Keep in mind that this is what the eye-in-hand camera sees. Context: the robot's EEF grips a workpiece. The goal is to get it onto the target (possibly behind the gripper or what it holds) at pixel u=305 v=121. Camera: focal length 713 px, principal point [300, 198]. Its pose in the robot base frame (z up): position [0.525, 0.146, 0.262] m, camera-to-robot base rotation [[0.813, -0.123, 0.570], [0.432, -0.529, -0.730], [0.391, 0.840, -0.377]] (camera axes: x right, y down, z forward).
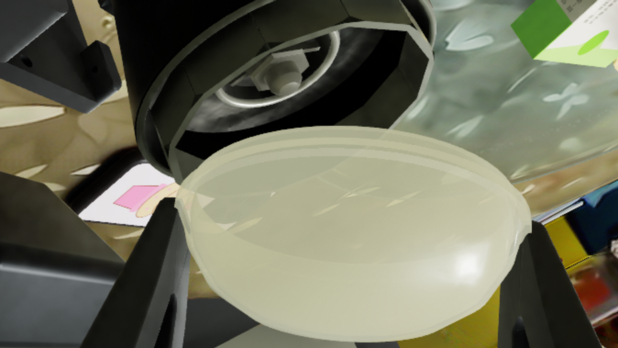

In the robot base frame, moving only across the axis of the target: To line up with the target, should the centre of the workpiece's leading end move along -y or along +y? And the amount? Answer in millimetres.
-y, 0.3 mm

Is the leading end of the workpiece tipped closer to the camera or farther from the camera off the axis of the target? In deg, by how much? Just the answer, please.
Farther, 8.1°

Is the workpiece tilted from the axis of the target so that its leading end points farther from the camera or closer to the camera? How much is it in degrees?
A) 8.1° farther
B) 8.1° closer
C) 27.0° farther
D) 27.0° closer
A

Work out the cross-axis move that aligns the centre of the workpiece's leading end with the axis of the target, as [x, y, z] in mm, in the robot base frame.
[-0.1, -0.3, 0.0]

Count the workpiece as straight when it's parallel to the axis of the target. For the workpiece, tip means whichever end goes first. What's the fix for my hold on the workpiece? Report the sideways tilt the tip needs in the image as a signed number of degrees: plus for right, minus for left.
-26.4°

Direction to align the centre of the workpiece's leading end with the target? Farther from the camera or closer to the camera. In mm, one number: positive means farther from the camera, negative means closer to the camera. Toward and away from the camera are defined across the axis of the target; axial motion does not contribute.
0.1

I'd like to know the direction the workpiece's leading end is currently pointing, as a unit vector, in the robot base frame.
[0.42, 0.20, -0.89]

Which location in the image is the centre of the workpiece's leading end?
[350, 209]

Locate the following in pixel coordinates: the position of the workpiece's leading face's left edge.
[202, 215]

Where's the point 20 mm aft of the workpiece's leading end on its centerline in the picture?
[344, 325]

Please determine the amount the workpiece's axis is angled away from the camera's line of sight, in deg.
65.3°

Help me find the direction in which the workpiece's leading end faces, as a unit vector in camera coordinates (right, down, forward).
[0.08, -0.90, 0.43]

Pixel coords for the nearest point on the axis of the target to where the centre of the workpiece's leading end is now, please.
[348, 210]

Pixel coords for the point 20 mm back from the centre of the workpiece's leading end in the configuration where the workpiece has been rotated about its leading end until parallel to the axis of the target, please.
[402, 316]

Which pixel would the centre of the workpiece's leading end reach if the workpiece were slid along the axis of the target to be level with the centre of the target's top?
[306, 120]

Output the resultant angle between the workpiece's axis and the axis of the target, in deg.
27.5°
